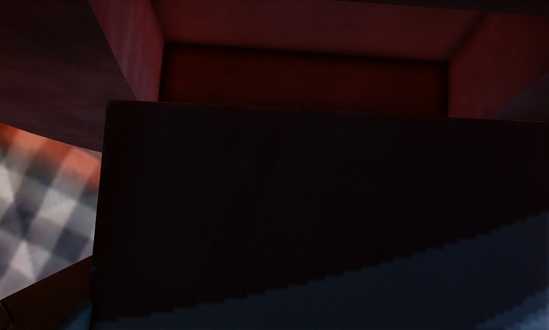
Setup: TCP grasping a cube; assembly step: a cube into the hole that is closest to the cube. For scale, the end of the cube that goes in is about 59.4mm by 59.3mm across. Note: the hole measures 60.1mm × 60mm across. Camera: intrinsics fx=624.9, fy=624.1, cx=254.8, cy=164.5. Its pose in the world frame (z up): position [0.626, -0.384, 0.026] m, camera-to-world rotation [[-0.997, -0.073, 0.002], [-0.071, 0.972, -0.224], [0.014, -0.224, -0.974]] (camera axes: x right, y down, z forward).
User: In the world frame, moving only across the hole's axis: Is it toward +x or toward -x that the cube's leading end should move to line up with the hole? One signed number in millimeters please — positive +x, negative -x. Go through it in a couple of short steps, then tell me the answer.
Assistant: Move to the right ≈ 0.5 mm, along [-1.00, 0.00, 0.09]
Move away from the viewer ≈ -13.8 mm, along [-0.09, 0.00, -1.00]
x: 0.5 × -1.0 + -13.8 × -0.09 = 0.7 mm
Answer: 0.7
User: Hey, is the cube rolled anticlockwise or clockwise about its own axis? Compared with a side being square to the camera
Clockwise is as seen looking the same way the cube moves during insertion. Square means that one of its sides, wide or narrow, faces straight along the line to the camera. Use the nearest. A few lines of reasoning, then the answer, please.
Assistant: Across its leading end, its midline runs from [141, 146] to [477, 162]
Square to the camera, that would run from [144, 149] to [481, 160]
So it's rolled about 5° clockwise
Answer: Clockwise
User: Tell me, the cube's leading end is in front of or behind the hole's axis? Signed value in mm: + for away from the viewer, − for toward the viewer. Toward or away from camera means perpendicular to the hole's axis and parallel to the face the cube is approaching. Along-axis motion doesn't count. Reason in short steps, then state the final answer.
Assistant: Leading end at [309, 154], hole at [315, 92]
Gap along the axis ≈ 6.7 mm
Pushed straight in, it lands at [311, 118]
Its miss has a component of 26.3 px away from the viewer
Scale that way ≈ 1.91 px/mm
Offset = 26.3 / 1.91 = 13.8 mm
Answer: 13.8
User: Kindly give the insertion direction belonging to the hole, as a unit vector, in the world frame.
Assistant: [0.00, -1.00, 0.00]
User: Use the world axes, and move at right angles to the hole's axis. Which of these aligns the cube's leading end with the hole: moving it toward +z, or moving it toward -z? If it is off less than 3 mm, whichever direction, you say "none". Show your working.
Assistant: Move to the right ≈ 0.5 mm, along [-1.00, 0.00, 0.09]
Move away from the viewer ≈ -13.8 mm, along [-0.09, 0.00, -1.00]
z: 0.5 × 0.09 + -13.8 × -1.0 = 13.8 mm
Answer: +z
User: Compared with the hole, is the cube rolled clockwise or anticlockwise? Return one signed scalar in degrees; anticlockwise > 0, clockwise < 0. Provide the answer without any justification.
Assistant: 0
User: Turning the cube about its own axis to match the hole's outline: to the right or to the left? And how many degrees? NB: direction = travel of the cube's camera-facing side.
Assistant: 0°
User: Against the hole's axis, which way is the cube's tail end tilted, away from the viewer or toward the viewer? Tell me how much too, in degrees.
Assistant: Away, 3°
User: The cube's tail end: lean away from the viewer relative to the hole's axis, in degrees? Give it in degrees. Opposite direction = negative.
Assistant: 3
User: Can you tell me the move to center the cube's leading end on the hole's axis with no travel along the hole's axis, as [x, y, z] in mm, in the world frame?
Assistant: [0.7, 0.0, 13.8]
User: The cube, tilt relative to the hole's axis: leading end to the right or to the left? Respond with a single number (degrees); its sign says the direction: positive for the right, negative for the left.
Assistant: -1
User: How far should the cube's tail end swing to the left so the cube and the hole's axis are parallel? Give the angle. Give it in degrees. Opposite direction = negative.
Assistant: 1
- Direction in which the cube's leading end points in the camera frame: [0.05, -0.98, 0.18]
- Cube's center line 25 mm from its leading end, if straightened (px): [301, 298]
